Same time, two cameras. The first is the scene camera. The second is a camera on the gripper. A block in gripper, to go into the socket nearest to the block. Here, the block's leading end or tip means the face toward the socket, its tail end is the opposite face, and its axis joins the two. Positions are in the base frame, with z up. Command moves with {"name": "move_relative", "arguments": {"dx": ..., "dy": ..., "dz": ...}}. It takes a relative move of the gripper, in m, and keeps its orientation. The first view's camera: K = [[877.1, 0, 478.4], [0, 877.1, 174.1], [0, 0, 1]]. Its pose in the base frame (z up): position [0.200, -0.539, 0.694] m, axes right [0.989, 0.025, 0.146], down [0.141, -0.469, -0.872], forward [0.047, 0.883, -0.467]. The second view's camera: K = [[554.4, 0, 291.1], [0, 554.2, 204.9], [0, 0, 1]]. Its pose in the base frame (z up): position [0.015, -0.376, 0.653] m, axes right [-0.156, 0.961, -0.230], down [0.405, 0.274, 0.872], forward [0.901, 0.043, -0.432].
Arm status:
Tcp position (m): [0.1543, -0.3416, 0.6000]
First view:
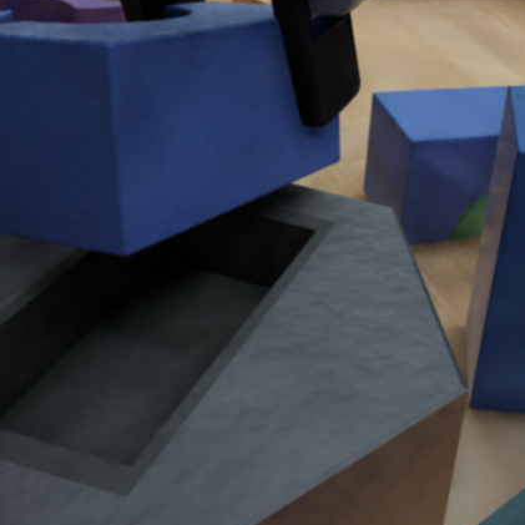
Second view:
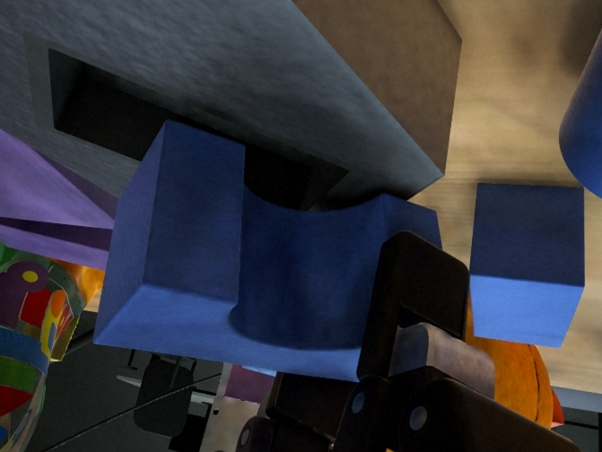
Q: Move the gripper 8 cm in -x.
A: {"name": "move_relative", "arguments": {"dx": -0.0800, "dy": 0.0000, "dz": 0.0000}}
